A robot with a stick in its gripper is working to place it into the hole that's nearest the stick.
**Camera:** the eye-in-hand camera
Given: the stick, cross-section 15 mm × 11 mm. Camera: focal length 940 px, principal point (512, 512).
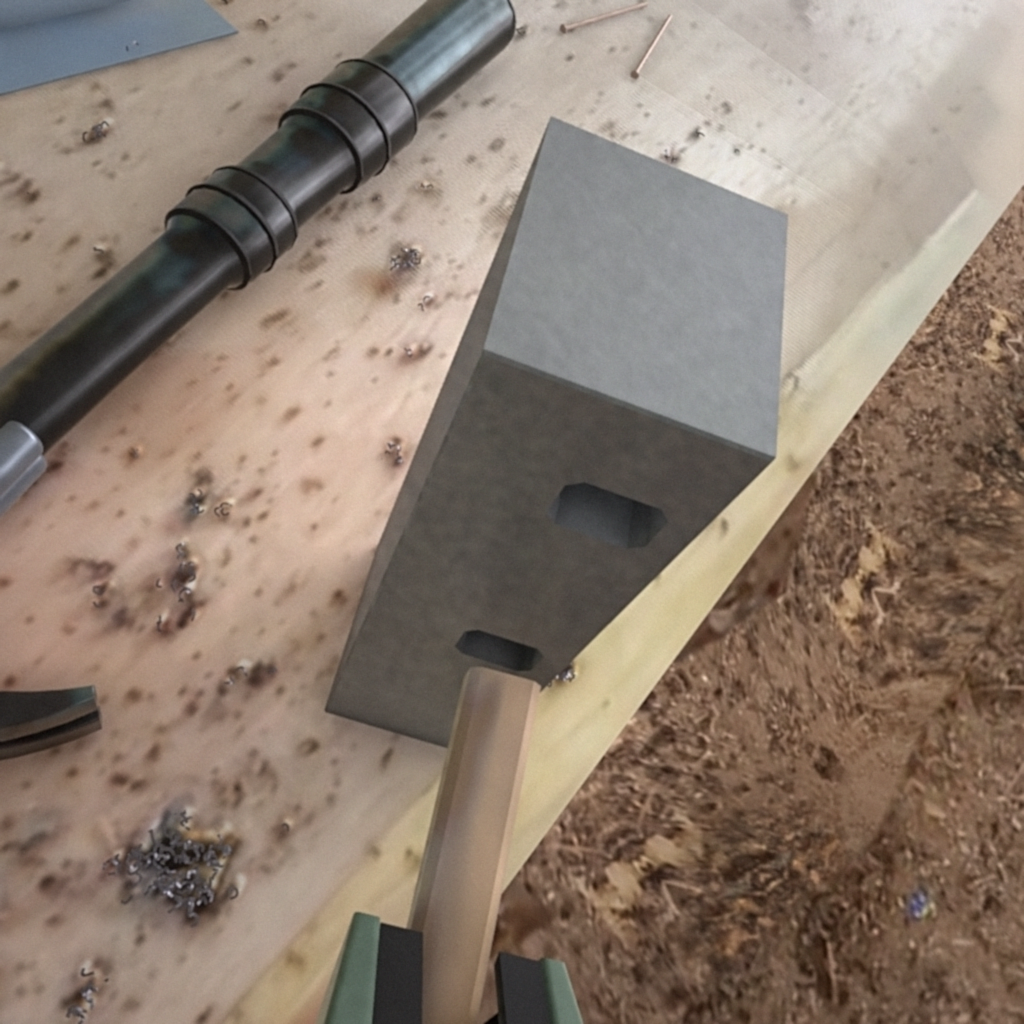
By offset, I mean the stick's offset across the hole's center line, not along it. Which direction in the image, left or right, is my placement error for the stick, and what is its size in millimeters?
Right, 2.1 mm
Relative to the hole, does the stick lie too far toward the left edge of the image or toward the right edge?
It lies too far toward the right edge.
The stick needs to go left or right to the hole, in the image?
Left
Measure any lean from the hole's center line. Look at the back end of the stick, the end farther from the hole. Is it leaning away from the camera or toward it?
Away
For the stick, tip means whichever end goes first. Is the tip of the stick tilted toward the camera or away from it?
toward
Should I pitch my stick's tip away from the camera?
Yes.
